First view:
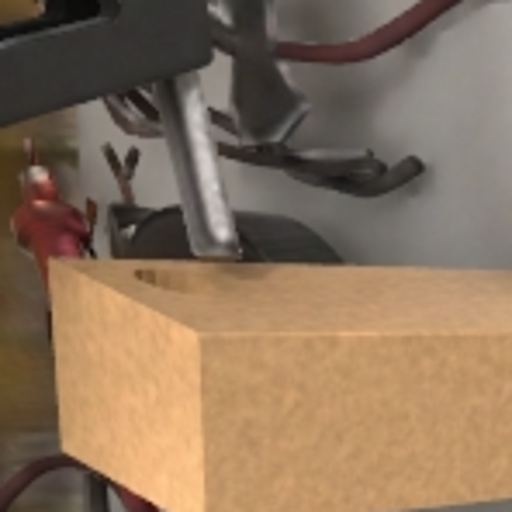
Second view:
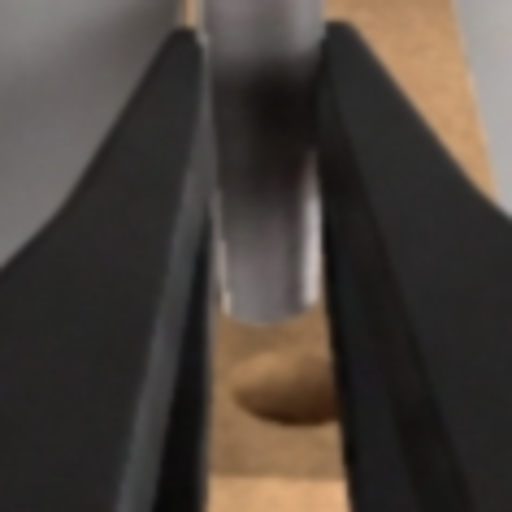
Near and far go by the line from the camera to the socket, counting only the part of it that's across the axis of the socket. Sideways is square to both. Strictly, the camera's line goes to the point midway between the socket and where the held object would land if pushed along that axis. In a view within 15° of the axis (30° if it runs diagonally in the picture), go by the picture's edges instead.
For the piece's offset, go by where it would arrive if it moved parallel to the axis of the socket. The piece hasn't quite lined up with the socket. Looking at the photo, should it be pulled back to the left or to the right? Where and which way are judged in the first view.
It should be pulled back to the left.
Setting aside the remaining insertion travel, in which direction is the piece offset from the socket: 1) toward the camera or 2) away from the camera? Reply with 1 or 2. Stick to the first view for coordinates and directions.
2
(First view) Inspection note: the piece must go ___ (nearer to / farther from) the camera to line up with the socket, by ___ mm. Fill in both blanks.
Nearer to, 7.1 mm
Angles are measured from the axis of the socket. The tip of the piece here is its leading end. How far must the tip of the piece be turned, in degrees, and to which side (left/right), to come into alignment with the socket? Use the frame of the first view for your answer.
10 degrees, left
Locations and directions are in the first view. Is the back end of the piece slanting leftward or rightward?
It slants leftward.
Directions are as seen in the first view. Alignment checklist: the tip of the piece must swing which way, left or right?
left
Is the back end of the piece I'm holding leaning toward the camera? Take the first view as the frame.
No.
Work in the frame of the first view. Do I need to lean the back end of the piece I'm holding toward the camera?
Yes.
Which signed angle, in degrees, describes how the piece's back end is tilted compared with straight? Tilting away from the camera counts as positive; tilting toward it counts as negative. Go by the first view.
+8°
